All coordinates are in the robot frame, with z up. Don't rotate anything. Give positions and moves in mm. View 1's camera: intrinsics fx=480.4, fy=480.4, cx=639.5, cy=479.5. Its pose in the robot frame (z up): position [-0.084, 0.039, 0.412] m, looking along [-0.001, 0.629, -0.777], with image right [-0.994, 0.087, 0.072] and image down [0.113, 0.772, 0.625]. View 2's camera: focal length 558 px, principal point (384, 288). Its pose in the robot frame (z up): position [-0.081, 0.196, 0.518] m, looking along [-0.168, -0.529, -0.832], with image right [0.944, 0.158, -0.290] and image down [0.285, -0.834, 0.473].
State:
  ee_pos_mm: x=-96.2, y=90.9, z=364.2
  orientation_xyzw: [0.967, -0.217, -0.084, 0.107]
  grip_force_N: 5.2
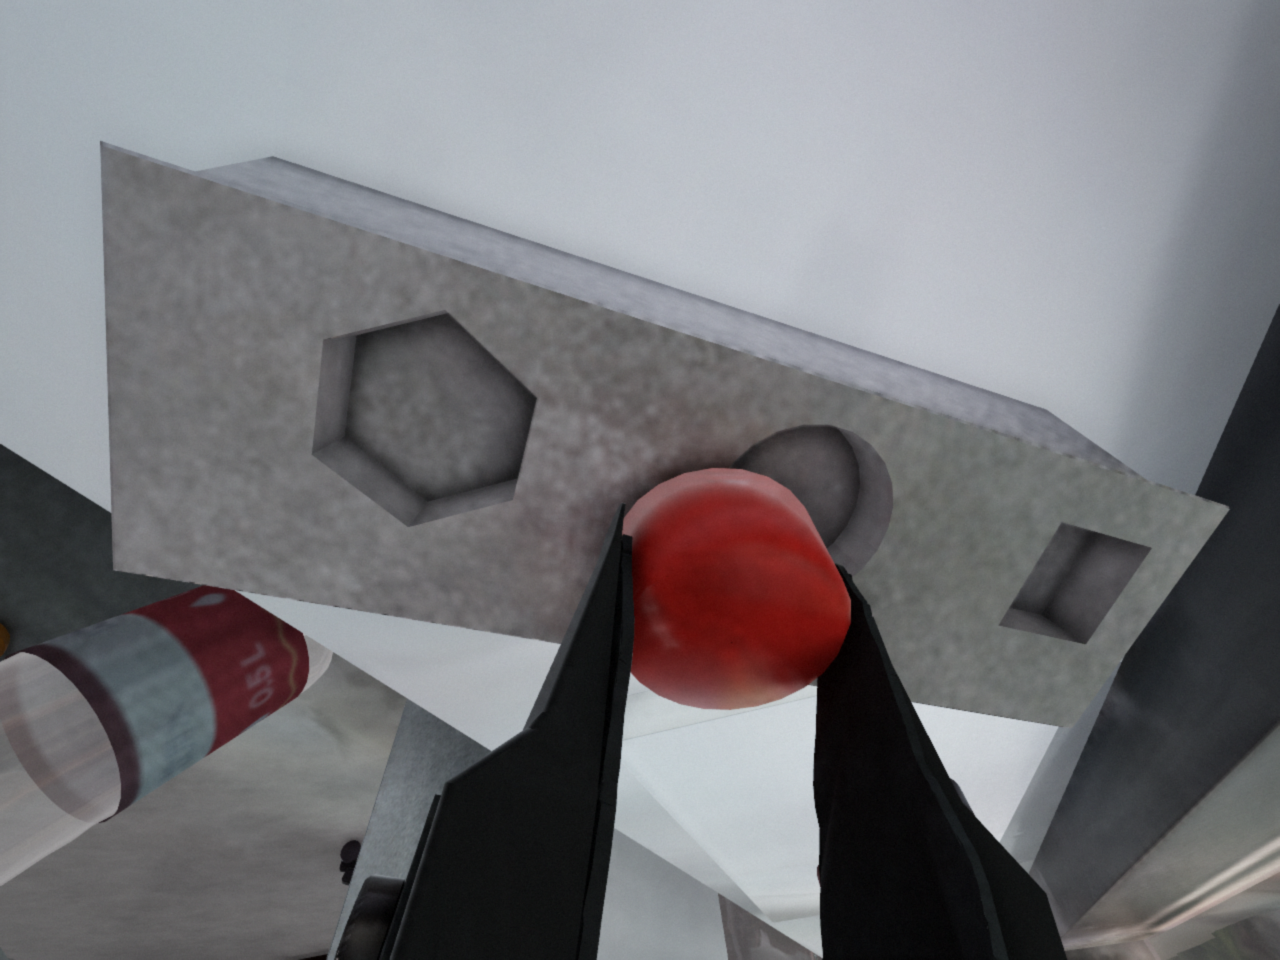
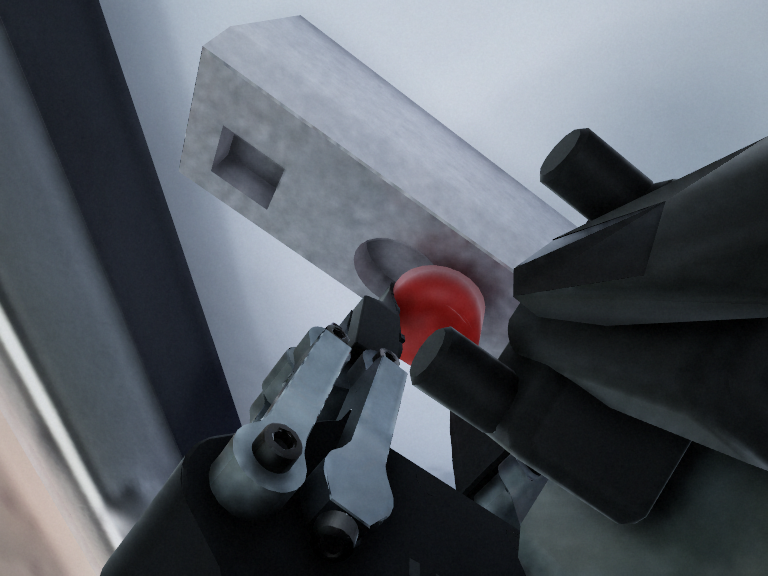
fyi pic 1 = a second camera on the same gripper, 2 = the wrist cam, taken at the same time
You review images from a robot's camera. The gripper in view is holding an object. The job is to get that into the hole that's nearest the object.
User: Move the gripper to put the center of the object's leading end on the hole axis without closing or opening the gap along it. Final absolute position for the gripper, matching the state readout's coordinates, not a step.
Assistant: x=-113.2, y=90.9, z=362.6
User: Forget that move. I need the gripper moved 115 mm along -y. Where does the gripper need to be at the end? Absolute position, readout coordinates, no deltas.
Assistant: x=-96.2, y=-24.1, z=364.2
